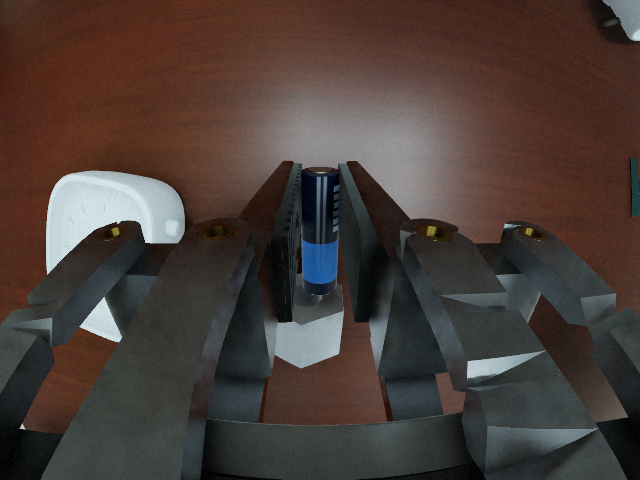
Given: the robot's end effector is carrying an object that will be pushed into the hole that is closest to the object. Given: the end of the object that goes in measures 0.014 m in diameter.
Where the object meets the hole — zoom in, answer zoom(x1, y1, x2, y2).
zoom(200, 170, 390, 360)
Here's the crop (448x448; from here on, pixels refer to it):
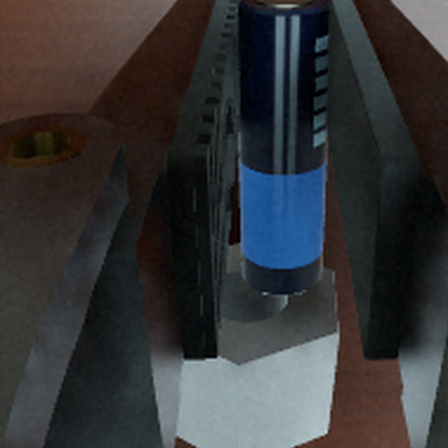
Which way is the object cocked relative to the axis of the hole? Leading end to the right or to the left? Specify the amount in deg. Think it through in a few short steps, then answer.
Leading end at (281, 281)
30 mm back along its center line: (282, 123)
If it were straight, that would be at (290, 125)
The difference has a component of 7.2 px to the left
At about 6.35 px/mm, that's 7.2 / 6.35 = 1.1 mm
Its rear end leans asin(1.1 / 30) = 2° that way, so its leading end points to the right
=> 2° right
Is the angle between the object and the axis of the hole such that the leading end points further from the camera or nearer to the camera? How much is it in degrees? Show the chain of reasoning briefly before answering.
Leading end at (281, 281)
30 mm back along its center line: (282, 123)
If it were straight, that would be at (290, 125)
The difference has a component of 1.1 px further from the camera
At about 2.5 px/mm, that's 1.1 / 2.5 = 0.4 mm
Its rear end leans asin(0.4 / 30) = 1° that way, so its leading end points nearer to the camera
=> 1° nearer
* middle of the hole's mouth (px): (245, 295)
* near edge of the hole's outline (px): (243, 322)
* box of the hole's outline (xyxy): [202, 271, 287, 322]
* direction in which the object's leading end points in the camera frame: [-0.01, 0.90, 0.43]
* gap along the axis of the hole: 3.4 mm
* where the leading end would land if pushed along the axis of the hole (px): (281, 296)
